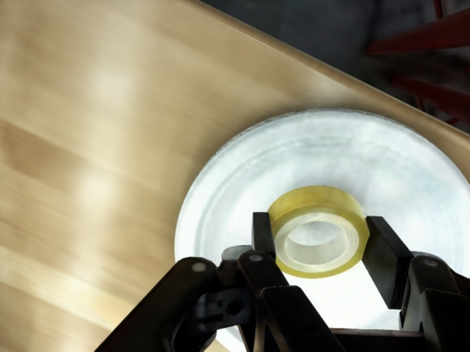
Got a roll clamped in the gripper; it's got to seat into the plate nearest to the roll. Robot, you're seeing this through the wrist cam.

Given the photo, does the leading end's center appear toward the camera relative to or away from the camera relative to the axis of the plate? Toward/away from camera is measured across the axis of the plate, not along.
toward
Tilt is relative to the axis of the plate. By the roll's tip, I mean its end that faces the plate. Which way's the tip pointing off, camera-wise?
Toward the camera.
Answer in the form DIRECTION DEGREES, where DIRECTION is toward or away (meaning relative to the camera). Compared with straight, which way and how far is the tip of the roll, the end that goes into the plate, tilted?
toward 17
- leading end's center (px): (312, 224)
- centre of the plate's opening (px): (321, 264)
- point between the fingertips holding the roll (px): (313, 231)
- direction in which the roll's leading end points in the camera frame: [0.04, -0.57, 0.82]
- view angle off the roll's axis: 43°
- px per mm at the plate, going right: 2.0
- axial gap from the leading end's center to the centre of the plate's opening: 8 mm
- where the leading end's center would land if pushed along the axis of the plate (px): (311, 217)
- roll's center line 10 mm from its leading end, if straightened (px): (315, 234)
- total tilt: 17°
